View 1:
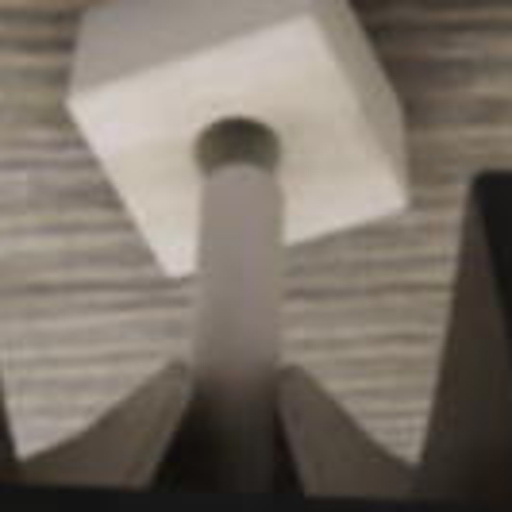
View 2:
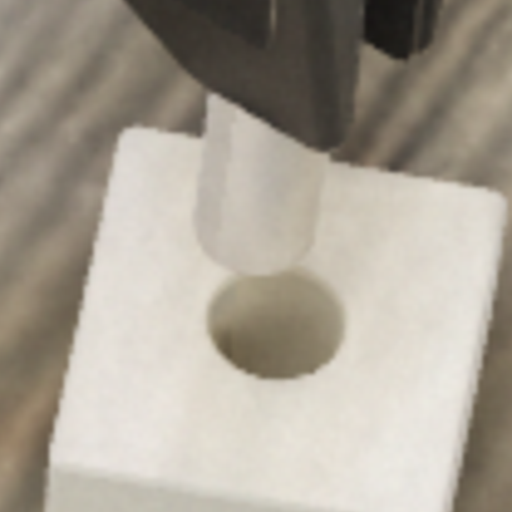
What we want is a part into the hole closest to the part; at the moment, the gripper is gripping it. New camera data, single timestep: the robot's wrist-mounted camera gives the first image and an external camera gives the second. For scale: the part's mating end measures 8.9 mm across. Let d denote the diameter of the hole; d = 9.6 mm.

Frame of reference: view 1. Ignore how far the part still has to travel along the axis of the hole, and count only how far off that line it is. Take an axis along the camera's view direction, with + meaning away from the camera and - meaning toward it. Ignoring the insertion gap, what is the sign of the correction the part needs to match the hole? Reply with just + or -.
+
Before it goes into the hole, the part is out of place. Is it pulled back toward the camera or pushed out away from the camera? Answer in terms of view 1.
Pulled back
